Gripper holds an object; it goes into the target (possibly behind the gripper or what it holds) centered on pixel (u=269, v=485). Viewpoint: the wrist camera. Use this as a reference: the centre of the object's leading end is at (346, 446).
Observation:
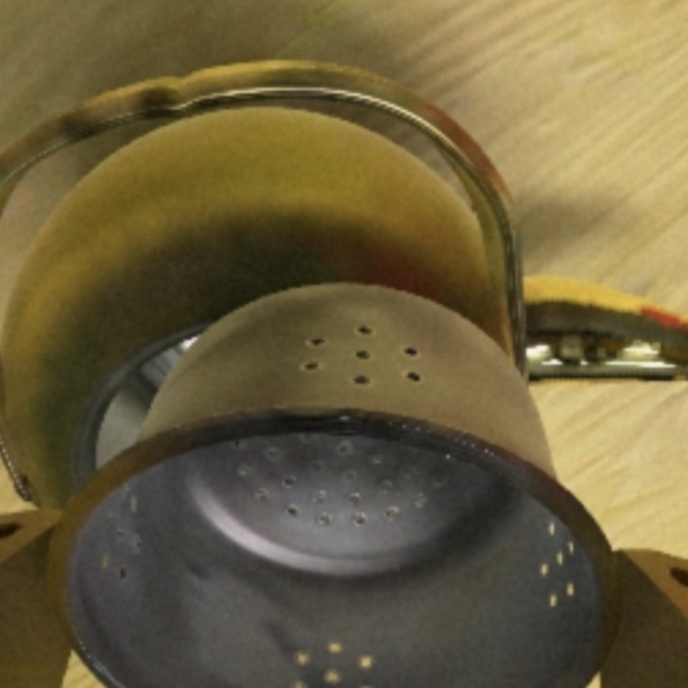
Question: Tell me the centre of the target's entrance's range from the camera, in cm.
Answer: 14.4 cm

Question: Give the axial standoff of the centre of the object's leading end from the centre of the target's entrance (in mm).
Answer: 14.1 mm

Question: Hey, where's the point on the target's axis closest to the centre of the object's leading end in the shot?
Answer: (271, 534)

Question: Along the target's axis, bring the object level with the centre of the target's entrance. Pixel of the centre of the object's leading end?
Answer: (338, 401)

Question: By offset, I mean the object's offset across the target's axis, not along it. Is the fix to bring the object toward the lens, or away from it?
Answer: Away from the lens, 19.2 mm.

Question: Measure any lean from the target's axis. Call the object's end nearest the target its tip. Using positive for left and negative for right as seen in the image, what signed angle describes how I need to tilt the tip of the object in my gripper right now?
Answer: 9°

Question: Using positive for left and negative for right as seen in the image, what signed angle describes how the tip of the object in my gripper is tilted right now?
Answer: -9°
